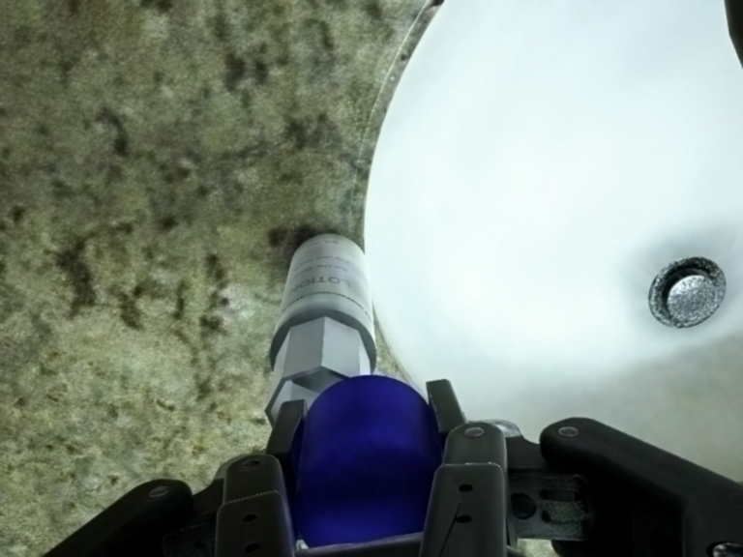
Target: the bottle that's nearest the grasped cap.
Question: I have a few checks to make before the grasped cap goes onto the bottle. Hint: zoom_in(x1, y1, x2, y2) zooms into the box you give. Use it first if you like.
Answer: zoom_in(240, 237, 560, 557)
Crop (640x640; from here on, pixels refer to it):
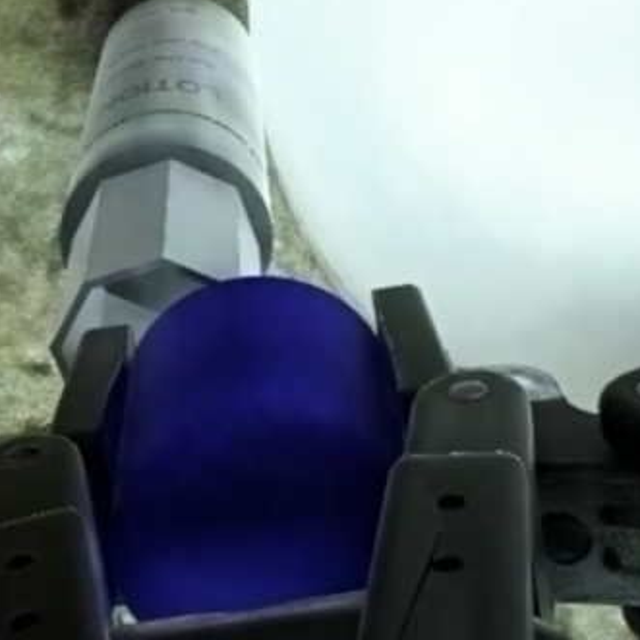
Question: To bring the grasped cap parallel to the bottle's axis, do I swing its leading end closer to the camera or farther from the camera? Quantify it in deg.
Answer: 1° closer
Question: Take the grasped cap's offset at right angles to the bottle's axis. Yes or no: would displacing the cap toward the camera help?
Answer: Yes
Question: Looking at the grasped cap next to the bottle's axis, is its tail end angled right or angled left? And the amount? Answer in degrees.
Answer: 1° left
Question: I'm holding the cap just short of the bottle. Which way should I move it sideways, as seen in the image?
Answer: Left.
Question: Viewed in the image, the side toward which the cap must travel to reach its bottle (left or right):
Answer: Left
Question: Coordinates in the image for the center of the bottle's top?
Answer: (158, 354)
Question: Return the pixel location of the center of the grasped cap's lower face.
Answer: (259, 393)
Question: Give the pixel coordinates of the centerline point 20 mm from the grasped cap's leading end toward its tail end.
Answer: (262, 487)
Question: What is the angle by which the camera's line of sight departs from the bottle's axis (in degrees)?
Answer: 33
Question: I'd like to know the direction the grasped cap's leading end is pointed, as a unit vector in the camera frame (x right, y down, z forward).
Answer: [-0.02, -0.34, 0.94]
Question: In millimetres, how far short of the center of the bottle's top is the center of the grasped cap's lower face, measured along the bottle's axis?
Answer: 8 mm
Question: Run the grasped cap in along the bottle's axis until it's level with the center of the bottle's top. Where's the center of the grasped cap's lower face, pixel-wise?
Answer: (257, 361)
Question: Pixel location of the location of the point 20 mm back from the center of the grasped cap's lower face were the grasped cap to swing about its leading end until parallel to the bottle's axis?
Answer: (266, 490)
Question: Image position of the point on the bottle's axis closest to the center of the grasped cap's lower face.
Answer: (156, 386)
